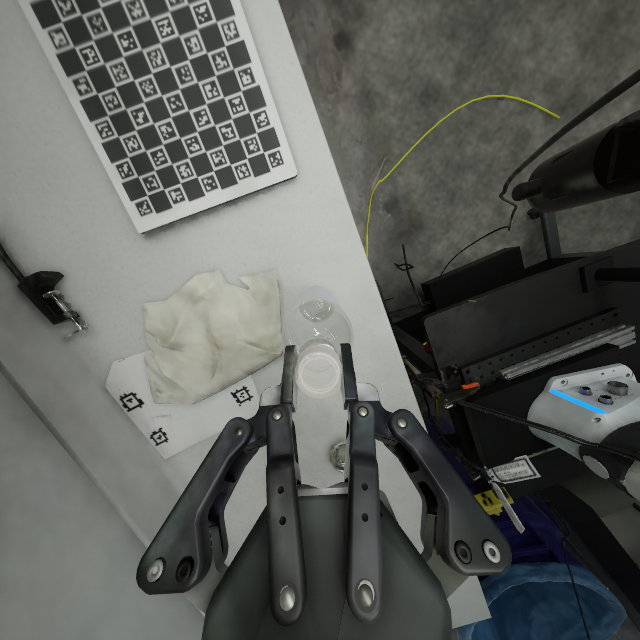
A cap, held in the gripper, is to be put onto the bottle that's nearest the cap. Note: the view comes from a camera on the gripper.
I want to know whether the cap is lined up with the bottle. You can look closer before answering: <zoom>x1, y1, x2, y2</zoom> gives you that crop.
<zoom>260, 320, 360, 420</zoom>
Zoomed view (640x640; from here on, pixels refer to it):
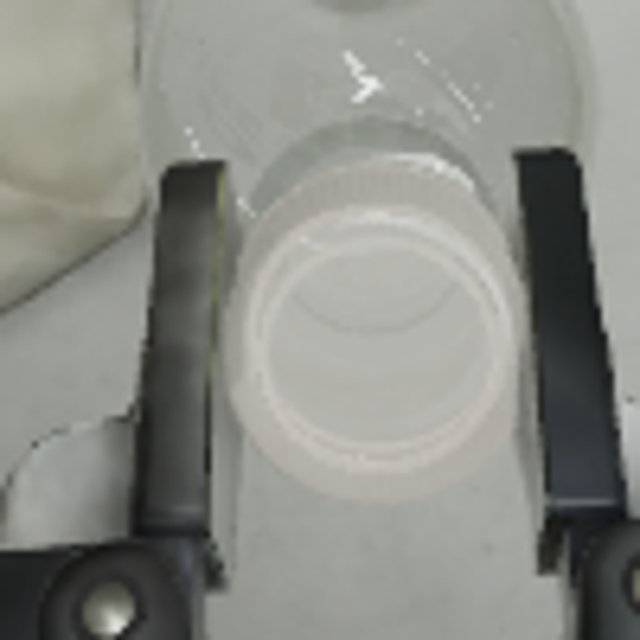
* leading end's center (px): (376, 297)
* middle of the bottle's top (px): (371, 249)
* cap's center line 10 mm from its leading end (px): (377, 326)
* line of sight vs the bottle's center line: 23.4°
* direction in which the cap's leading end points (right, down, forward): [-0.02, -0.08, 1.00]
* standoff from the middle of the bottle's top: 12.5 mm
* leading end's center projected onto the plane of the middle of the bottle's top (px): (375, 250)
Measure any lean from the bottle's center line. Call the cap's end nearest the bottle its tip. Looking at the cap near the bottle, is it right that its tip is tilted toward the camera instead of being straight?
No
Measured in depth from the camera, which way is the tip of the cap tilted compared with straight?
Away from the camera
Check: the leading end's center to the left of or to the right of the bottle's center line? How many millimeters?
0.4 mm right
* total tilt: 8.3°
